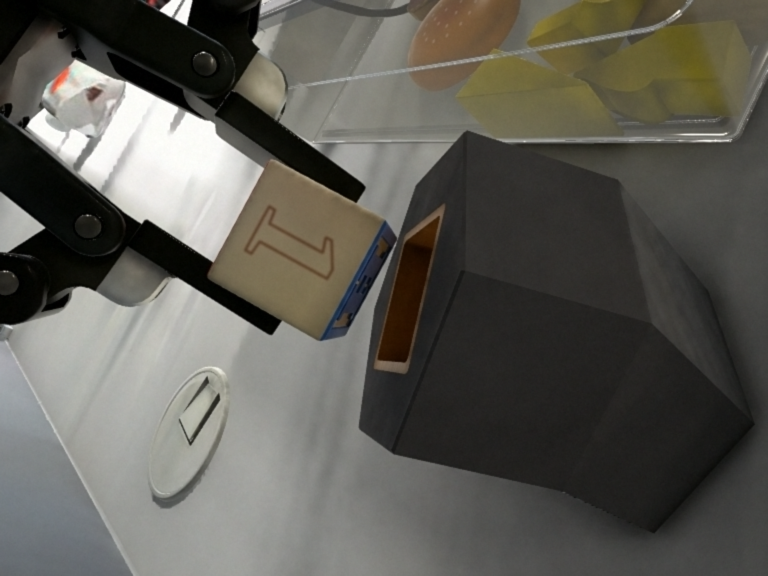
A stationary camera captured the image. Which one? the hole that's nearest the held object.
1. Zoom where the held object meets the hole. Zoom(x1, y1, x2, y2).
zoom(220, 110, 540, 430)
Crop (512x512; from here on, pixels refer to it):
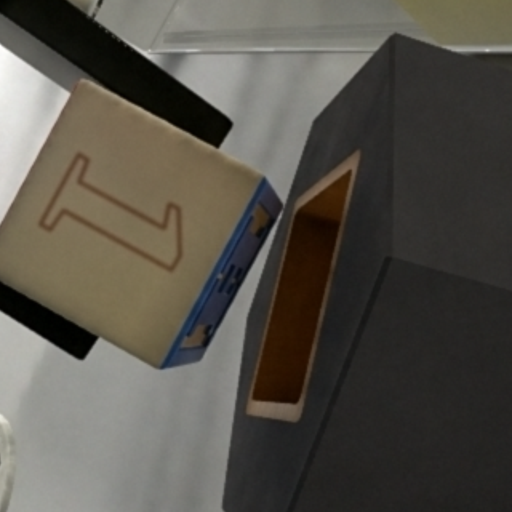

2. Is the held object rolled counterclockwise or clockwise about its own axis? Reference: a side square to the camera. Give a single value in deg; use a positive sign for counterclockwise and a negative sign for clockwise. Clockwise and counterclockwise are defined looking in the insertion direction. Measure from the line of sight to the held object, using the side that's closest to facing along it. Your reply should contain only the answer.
-1

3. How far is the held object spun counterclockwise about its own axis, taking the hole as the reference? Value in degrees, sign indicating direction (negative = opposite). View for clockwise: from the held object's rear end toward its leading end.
-10

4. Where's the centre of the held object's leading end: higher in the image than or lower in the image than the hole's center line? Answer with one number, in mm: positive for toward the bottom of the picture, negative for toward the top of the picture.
0.5

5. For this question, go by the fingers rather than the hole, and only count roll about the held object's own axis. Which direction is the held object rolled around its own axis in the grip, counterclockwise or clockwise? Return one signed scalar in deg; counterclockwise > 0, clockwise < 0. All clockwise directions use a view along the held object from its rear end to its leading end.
-7

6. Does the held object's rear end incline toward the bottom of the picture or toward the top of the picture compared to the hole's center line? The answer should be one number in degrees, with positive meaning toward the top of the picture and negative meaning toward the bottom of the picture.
13

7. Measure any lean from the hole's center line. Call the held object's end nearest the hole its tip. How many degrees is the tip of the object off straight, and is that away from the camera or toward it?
17°, toward the camera

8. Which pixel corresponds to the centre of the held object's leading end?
[230, 280]

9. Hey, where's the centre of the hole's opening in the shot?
[297, 294]

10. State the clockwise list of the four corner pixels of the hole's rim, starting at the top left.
[295, 210], [353, 164], [299, 404], [250, 402]

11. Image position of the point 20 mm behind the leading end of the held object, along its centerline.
[117, 218]

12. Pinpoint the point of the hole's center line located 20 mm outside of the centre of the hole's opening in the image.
[170, 260]

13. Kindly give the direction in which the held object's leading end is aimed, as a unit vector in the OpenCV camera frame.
[0.87, 0.47, -0.12]

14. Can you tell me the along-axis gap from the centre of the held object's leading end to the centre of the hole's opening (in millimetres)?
10.5

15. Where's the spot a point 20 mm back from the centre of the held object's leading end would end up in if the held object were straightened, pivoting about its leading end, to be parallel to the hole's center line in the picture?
[100, 245]

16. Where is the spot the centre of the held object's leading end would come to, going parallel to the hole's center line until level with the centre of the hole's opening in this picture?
[296, 297]

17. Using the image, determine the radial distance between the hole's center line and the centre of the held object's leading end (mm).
0.5

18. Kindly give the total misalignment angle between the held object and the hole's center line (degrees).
21
